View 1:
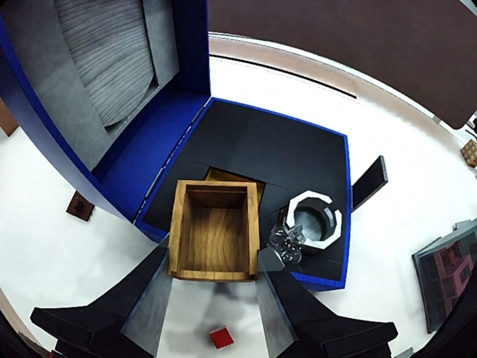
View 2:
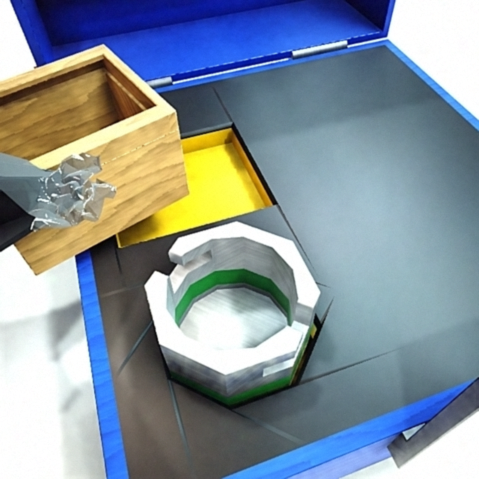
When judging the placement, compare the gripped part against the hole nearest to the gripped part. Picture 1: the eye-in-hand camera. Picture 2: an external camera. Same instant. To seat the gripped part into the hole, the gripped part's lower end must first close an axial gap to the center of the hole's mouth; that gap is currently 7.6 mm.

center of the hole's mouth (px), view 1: [226, 203]
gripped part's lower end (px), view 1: [216, 242]
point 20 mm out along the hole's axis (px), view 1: [227, 191]
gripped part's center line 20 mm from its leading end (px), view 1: [215, 233]
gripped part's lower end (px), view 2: [88, 191]
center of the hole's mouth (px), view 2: [181, 177]
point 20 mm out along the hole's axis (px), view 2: [173, 135]
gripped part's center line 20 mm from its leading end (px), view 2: [68, 146]
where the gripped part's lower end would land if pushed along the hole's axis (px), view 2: [94, 206]
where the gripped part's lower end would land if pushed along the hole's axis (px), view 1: [216, 244]

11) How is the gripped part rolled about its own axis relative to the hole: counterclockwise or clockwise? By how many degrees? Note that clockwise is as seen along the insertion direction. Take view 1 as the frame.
17° counterclockwise

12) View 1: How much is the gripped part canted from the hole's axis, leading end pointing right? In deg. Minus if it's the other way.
0

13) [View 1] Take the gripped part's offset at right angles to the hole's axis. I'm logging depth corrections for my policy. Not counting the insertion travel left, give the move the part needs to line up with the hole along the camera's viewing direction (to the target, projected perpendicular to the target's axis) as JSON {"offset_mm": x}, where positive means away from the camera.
{"offset_mm": 32.2}

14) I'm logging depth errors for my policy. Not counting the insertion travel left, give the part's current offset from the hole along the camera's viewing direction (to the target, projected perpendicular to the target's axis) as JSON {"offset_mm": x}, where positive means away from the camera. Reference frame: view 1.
{"offset_mm": -32.2}

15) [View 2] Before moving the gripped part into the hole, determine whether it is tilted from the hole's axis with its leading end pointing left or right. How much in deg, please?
0°
